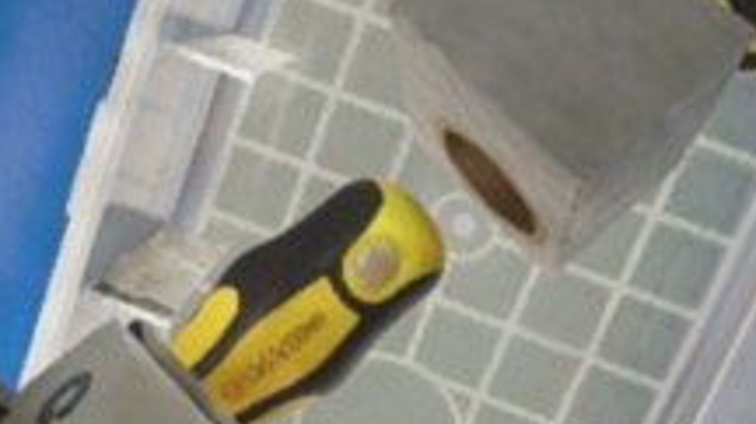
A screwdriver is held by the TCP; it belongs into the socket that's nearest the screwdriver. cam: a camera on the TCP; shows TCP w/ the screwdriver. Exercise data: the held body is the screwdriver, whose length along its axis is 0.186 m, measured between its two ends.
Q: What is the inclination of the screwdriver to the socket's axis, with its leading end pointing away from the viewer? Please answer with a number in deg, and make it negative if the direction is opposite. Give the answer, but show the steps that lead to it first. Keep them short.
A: If it were straight, the screwdriver would be seen about 80° from end-on
It's seen about 81° from end-on
Its back end leans 81 - 80 = 1° away from the viewer, so its leading end points toward the viewer
So: -1
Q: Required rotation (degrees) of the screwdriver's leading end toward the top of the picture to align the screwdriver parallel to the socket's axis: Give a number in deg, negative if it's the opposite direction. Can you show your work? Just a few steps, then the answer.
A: Leading end at (423, 209)
30 mm back along its center line: (293, 317)
If it were straight, that would be at (293, 318)
The difference has a component of 1.4 px toward the top of the picture
At about 5.78 px/mm, that's 1.4 / 5.78 = 0.2 mm
Its back end leans asin(0.2 / 30) = 0° that way
So: 0
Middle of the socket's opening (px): (487, 182)
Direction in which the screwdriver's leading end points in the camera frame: [0.77, -0.62, 0.13]
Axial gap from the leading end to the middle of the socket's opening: 15.6 mm
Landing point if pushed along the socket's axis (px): (487, 154)
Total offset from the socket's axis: 14.1 mm
